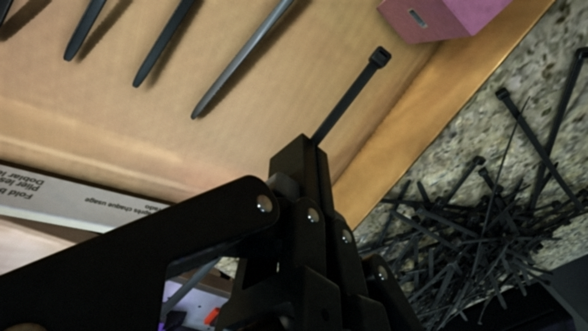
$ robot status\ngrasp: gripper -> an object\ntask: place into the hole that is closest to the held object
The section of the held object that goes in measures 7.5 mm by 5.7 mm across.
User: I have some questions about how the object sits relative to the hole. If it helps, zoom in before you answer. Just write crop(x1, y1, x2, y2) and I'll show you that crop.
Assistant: crop(340, 0, 470, 130)
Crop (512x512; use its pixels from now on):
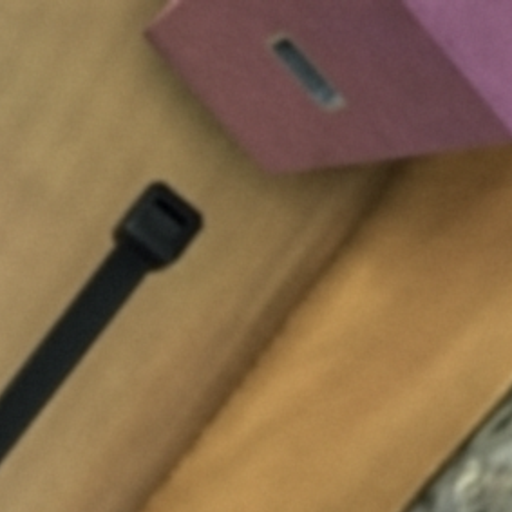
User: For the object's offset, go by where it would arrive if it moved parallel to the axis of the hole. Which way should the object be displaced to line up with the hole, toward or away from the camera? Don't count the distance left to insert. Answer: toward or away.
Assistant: away
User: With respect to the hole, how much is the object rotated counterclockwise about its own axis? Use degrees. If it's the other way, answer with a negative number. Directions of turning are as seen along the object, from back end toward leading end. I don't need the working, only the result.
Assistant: 4
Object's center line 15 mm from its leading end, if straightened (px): [72, 308]
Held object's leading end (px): [178, 200]
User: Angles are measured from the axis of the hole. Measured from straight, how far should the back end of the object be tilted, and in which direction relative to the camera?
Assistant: 11°, away from the camera
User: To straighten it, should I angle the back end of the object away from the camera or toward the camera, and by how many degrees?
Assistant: Away from the camera, 11 degrees
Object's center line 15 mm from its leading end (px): [82, 313]
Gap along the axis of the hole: 16.8 mm
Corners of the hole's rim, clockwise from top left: [269, 46], [287, 36], [343, 101], [322, 107]
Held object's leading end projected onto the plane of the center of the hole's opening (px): [308, 69]
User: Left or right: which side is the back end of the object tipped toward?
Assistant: Right
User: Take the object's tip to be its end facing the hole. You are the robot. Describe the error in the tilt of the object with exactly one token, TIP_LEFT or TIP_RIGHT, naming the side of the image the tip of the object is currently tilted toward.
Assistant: TIP_LEFT
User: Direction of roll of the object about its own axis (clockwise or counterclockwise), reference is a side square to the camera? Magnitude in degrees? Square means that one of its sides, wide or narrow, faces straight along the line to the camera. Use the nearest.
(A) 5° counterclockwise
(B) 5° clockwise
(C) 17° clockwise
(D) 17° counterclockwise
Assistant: B
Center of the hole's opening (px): [305, 73]
